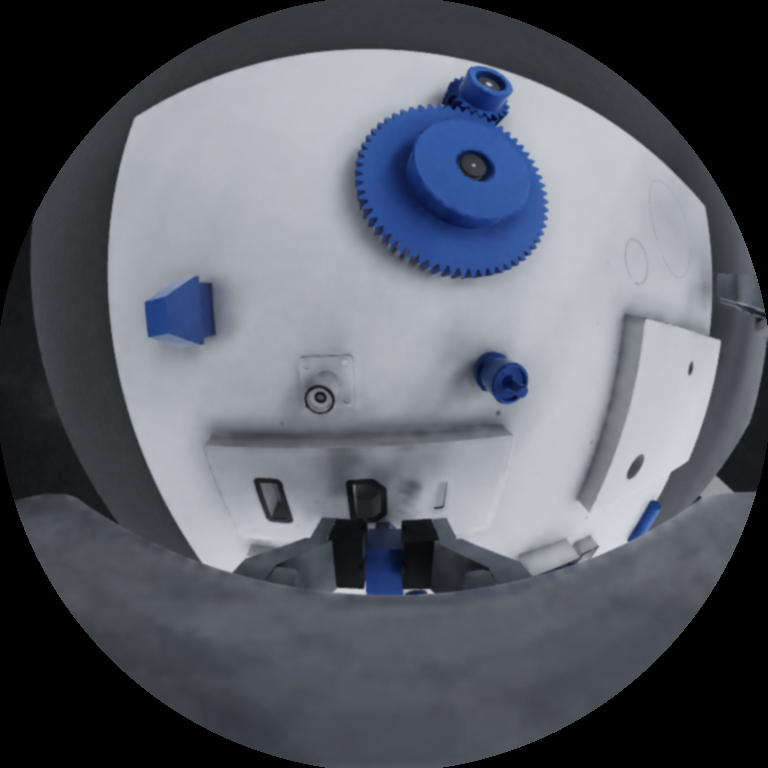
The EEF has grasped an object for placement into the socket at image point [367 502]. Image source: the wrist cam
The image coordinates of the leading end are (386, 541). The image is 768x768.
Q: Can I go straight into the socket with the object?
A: No. Swing the object's back end 4.3° to the right and 25.1° further from the camera, pivoting on its leading end. Shift the object 0.0062 m to the left and 0.0191 m nearer to the camera. Then push it straight in.
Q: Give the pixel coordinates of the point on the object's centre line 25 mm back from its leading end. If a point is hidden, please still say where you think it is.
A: (384, 573)
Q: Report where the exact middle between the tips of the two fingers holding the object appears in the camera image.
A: (384, 536)
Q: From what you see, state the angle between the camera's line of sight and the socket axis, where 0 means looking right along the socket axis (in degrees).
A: 43.2°
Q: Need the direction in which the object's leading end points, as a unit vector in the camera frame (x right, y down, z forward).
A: [0.02, 0.12, 0.99]
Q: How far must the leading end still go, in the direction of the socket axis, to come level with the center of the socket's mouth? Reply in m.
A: 0.0042 m
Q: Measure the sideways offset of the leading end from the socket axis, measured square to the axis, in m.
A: 0.0201 m
